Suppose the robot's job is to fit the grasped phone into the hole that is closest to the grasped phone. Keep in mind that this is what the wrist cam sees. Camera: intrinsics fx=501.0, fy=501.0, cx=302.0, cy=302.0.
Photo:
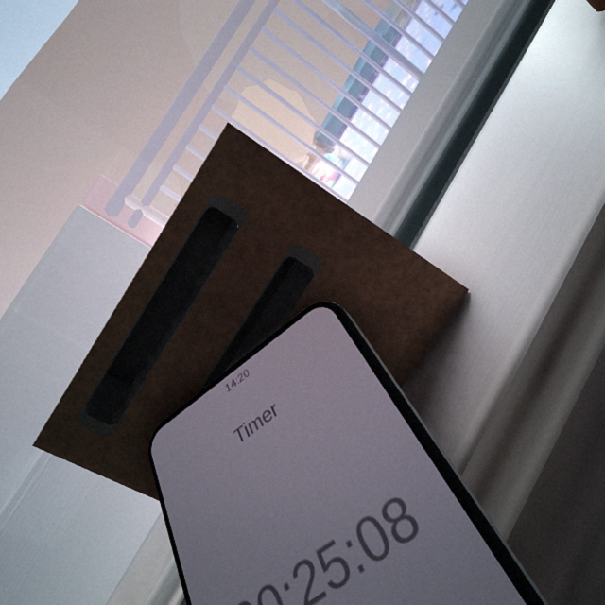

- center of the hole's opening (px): (238, 362)
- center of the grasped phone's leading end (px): (239, 368)
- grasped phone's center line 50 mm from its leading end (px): (309, 527)
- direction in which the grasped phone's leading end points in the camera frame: [-0.41, -0.67, 0.61]
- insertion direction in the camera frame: [-0.18, -0.23, 0.96]
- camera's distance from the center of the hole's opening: 16.0 cm
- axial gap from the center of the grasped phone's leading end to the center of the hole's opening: 7.8 mm
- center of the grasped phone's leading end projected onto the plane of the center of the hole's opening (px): (237, 359)
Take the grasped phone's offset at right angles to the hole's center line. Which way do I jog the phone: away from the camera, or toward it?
away
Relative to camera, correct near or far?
Far
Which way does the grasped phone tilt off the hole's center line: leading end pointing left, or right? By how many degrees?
left, 12°
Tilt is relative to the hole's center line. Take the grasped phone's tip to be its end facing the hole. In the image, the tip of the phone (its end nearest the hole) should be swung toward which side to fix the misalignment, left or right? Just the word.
right
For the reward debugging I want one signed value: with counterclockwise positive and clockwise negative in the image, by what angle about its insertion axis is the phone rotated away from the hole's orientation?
-14°
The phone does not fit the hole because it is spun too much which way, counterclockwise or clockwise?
clockwise
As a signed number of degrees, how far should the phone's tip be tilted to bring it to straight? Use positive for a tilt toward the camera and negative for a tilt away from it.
-33°
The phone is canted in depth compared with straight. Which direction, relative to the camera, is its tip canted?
Toward the camera
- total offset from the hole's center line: 0.8 mm
